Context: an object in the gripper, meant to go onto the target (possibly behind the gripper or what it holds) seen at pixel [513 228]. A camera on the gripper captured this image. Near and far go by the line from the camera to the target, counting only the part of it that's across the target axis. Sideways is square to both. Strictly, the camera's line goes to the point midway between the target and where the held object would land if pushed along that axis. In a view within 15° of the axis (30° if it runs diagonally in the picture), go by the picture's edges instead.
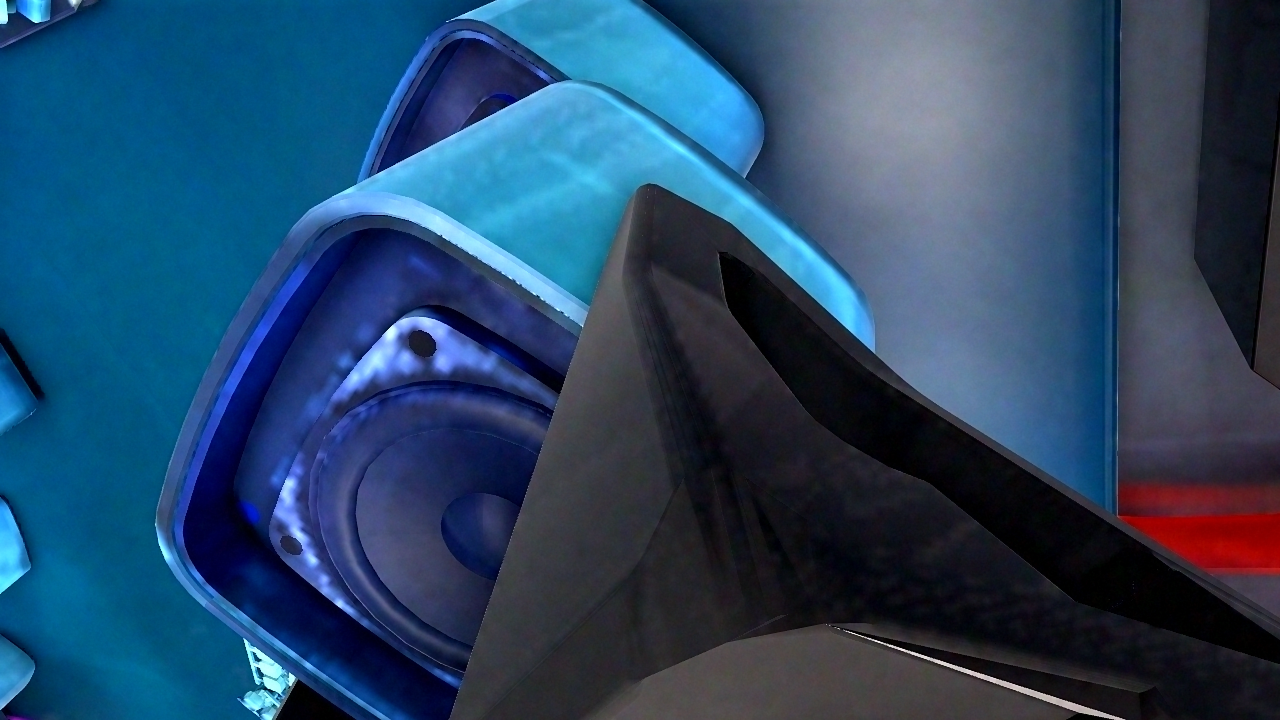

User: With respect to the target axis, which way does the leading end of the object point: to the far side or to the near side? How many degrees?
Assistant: 7 degrees to the far side

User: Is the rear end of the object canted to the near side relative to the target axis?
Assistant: Yes

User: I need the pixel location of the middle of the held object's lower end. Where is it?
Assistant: (618, 334)

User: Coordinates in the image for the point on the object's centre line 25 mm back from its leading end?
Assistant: (576, 403)

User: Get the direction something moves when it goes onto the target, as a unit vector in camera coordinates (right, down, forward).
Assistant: [0.31, -0.53, 0.79]

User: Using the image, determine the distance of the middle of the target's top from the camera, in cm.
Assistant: 19.1 cm

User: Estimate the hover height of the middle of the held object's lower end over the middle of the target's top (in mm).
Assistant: 33.6

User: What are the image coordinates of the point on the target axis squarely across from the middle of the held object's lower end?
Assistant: (438, 299)

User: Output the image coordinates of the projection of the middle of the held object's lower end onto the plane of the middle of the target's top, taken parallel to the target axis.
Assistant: (669, 254)
